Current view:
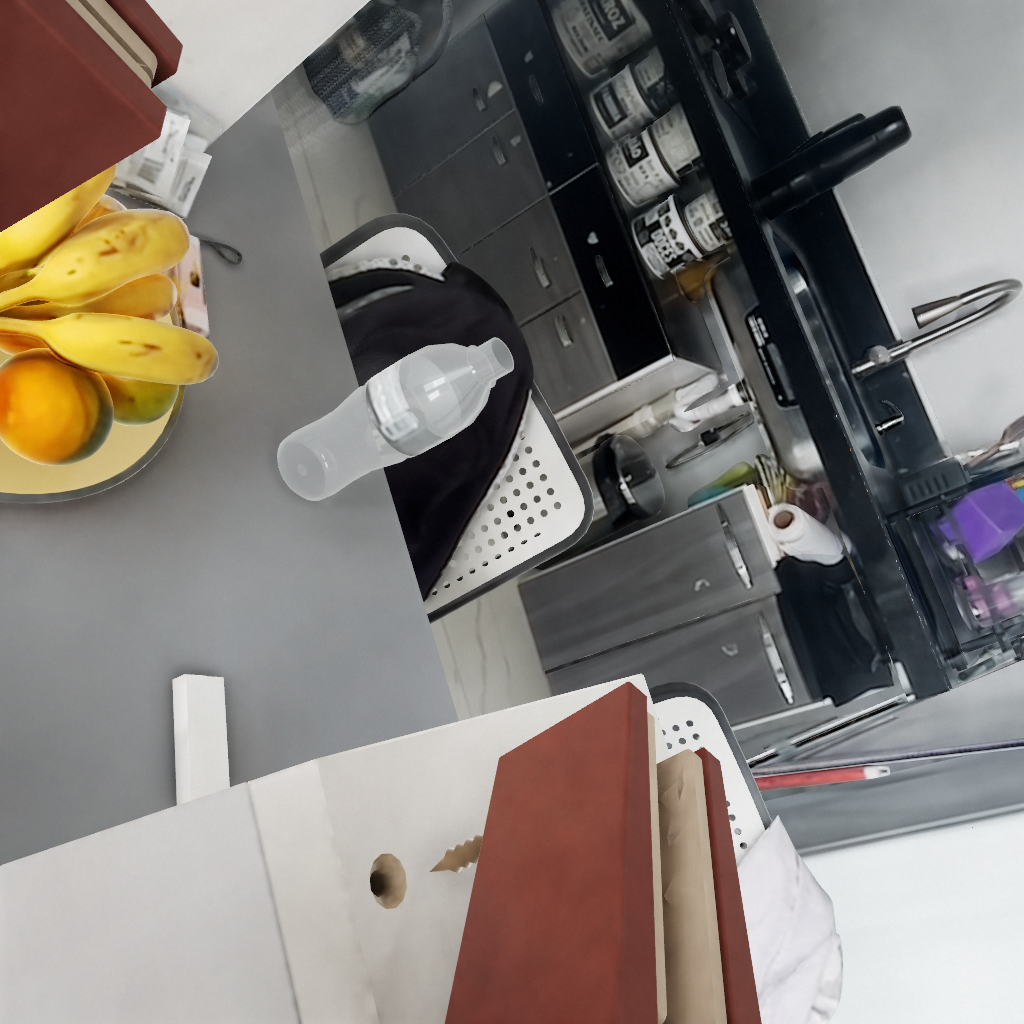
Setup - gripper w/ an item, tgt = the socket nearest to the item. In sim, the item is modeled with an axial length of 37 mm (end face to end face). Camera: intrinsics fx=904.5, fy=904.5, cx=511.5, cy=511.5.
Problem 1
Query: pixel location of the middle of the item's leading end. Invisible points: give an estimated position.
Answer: (429, 871)
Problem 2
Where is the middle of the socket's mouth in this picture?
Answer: (388, 880)
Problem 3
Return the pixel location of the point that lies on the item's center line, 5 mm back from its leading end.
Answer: (454, 859)
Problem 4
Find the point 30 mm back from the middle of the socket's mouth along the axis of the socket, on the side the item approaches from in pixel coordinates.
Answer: (555, 842)
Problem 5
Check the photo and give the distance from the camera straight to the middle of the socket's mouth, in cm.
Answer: 14.4 cm
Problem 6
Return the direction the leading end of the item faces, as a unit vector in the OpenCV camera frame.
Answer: [-0.76, 0.51, 0.40]
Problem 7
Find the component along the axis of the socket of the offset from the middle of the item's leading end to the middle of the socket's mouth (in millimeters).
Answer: 5.8 mm
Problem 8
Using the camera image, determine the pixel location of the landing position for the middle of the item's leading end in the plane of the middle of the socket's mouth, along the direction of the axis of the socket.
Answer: (400, 878)
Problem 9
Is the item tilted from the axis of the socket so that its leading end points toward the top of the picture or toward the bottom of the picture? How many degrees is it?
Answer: down, 9.7°
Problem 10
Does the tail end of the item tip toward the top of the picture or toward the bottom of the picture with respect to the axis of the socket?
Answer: up
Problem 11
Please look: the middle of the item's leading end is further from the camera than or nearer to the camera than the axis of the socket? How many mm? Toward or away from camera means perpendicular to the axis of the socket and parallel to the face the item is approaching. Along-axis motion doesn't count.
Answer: further, 2.6 mm
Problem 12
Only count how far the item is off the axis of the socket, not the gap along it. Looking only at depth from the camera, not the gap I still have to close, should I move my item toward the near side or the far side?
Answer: Toward the near side.
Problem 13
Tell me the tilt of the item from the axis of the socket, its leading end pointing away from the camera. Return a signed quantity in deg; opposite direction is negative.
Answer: -1.6
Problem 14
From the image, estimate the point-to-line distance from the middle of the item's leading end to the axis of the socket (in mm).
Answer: 2.6 mm
